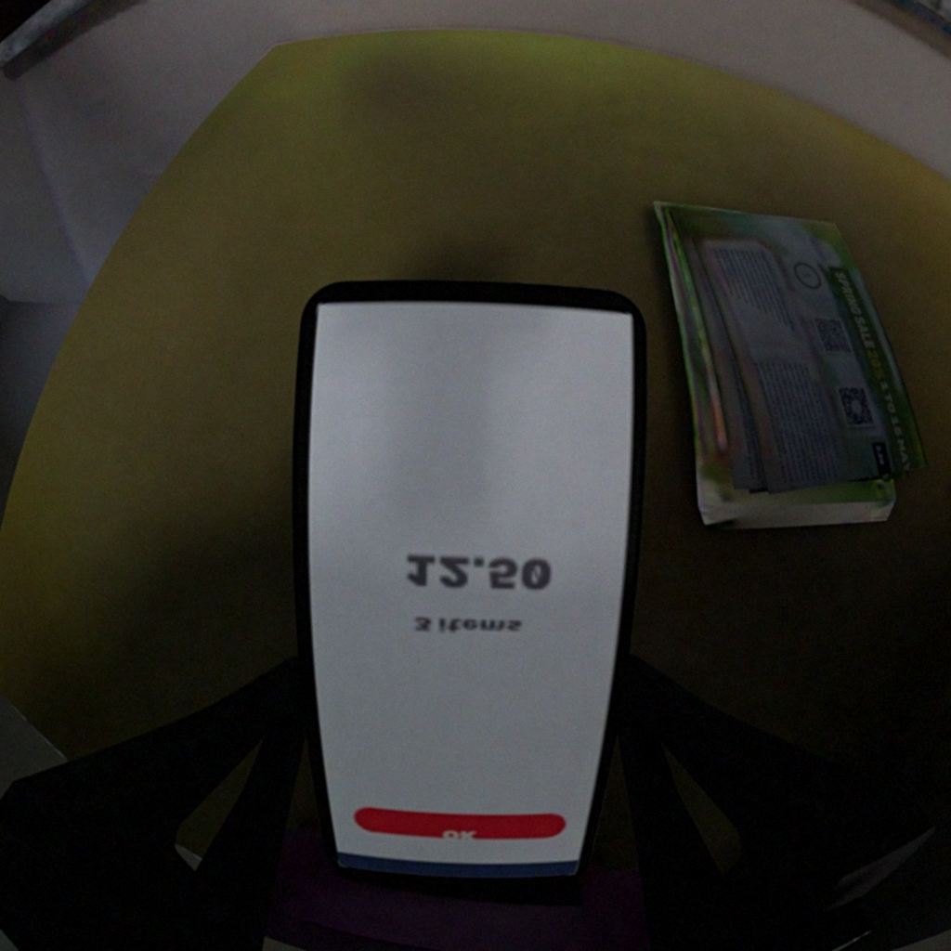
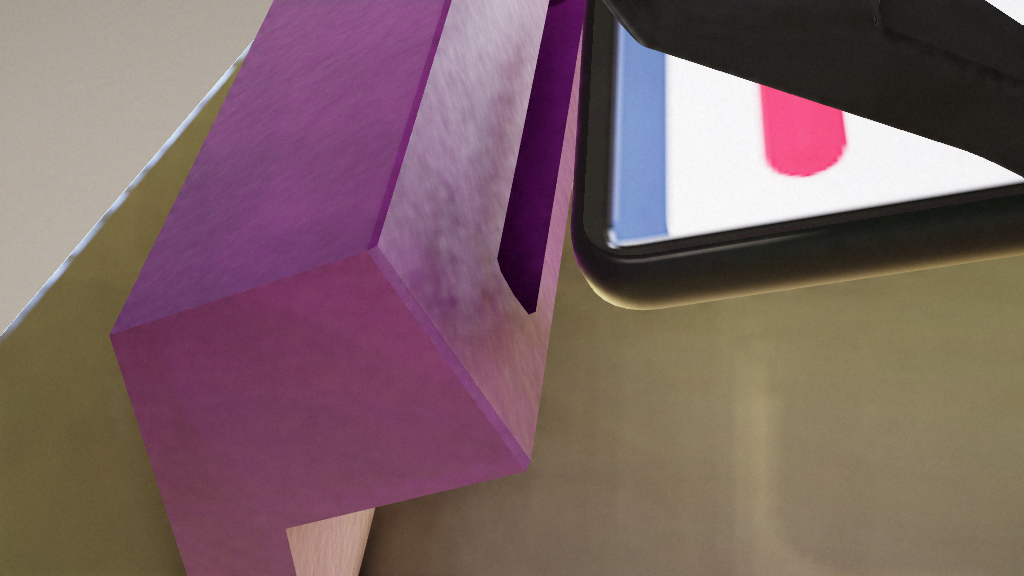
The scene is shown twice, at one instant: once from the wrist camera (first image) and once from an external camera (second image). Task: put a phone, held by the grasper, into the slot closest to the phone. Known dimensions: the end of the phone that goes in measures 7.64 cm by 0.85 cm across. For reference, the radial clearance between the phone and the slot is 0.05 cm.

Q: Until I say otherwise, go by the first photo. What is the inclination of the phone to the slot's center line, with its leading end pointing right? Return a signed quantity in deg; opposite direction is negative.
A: 0.0
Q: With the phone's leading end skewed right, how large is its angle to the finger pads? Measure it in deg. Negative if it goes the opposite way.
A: -0.4
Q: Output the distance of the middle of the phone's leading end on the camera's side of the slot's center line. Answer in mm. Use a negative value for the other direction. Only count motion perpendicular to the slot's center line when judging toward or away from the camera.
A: -0.2
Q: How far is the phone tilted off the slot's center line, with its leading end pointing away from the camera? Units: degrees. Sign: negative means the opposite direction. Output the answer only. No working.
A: -10.3
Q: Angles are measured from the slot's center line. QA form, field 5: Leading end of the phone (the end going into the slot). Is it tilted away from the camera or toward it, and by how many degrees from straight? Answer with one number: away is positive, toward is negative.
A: -10.3°
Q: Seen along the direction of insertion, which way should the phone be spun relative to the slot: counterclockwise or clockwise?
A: It should be spun clockwise.
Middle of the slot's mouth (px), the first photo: (457, 885)
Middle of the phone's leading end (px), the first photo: (456, 878)
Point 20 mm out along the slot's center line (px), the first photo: (458, 854)
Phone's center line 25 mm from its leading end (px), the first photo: (458, 824)
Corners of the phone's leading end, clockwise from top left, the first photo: (347, 859), (567, 867), (571, 885), (342, 877)
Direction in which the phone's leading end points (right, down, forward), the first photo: [-0.03, 1.00, 0.04]
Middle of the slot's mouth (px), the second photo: (550, 101)
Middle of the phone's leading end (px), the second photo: (582, 90)
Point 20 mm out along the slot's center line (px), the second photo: (689, 52)
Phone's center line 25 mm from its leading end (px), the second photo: (772, 53)
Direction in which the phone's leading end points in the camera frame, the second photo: [-0.95, 0.15, 0.27]
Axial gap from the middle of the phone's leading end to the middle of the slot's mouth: 4.8 mm
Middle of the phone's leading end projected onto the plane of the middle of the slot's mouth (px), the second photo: (550, 101)
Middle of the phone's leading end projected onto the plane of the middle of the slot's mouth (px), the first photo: (456, 885)
